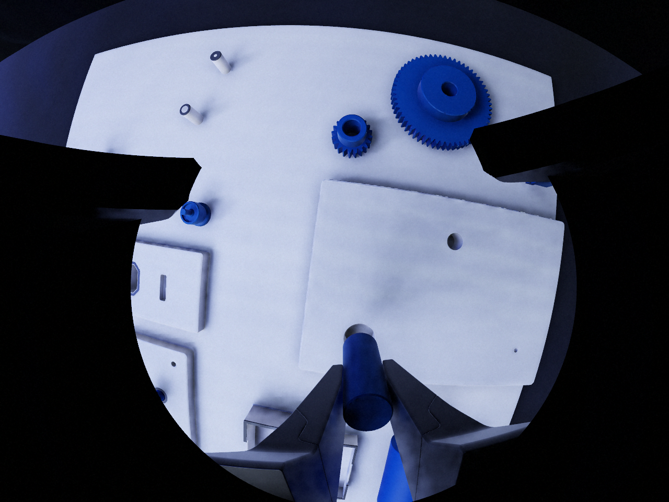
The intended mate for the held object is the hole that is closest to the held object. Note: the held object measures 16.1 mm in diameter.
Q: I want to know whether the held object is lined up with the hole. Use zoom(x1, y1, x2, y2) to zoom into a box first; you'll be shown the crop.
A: zoom(280, 260, 430, 410)
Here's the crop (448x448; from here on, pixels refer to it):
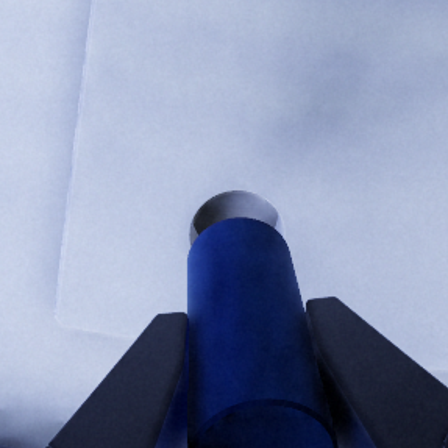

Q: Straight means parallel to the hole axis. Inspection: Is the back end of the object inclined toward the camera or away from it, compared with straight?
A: The back end is inclined 6° away from the camera.

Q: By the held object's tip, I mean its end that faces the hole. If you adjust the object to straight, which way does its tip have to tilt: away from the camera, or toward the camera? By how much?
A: Away from the camera, 6 degrees

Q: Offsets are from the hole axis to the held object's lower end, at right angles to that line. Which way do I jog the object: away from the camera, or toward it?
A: away

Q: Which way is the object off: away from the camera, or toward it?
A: toward

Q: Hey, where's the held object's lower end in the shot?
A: (238, 263)

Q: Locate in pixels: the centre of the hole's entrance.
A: (236, 235)

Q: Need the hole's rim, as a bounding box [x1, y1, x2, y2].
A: [190, 190, 283, 278]

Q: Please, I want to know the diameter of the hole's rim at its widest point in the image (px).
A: 93

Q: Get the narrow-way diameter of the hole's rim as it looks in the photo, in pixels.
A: 87

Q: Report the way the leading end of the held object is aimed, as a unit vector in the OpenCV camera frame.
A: [0.02, -0.14, 0.99]

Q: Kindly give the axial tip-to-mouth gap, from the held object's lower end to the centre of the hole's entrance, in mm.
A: 23.0

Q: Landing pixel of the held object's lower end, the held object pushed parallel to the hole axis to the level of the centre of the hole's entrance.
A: (235, 219)

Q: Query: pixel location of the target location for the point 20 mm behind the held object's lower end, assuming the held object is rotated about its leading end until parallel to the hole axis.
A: (243, 313)
